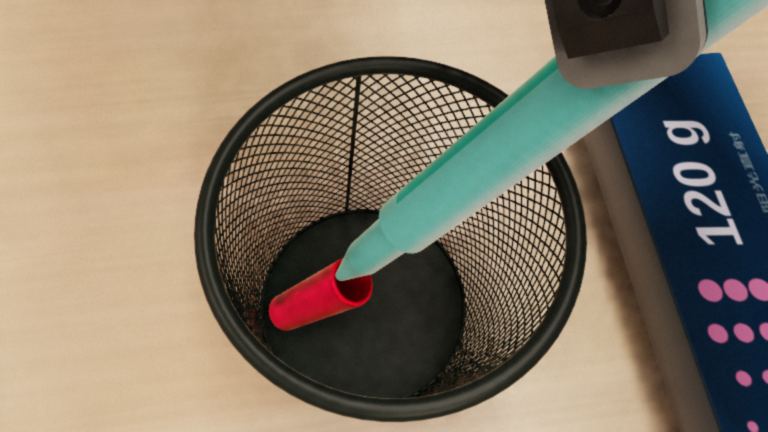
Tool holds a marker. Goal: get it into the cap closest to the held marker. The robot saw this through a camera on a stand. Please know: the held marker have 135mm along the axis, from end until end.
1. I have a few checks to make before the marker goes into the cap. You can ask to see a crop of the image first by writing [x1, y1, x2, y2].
[270, 200, 420, 350]
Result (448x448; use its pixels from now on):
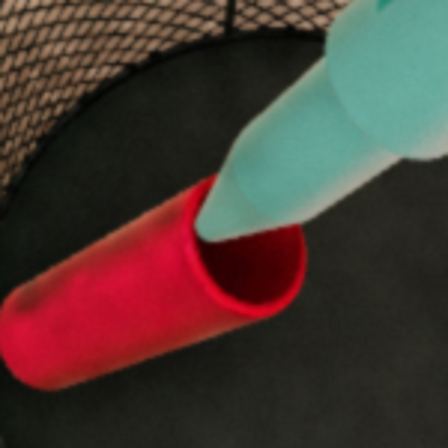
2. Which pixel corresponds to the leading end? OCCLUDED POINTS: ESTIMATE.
(206, 229)
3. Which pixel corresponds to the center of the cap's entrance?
(248, 242)
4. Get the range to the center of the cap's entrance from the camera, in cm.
19.2 cm
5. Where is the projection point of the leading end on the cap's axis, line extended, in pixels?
(268, 233)
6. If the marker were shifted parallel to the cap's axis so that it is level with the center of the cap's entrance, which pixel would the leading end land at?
(187, 238)
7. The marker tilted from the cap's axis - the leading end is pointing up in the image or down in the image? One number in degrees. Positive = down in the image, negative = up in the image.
8
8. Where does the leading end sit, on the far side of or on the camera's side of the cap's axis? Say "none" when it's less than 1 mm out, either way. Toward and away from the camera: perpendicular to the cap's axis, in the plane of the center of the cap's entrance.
camera's side
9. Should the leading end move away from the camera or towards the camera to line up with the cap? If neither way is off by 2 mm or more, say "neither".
away
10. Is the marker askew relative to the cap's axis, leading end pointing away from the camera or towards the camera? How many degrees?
2° away
